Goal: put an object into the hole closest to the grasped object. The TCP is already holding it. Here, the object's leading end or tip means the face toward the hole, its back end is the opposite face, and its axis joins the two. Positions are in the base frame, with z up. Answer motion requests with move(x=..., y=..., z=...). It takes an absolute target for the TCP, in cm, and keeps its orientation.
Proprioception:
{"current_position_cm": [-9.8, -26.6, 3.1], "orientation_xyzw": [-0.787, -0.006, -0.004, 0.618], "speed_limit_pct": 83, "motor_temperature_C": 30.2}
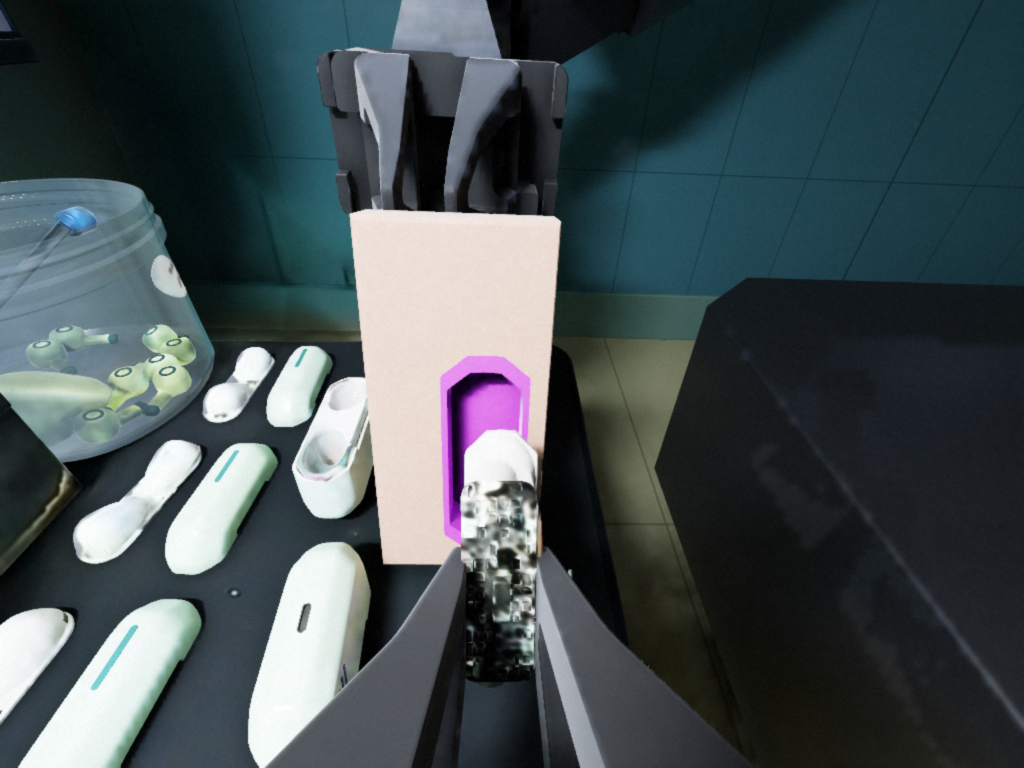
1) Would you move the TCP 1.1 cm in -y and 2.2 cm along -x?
move(x=-12.0, y=-27.7, z=3.1)
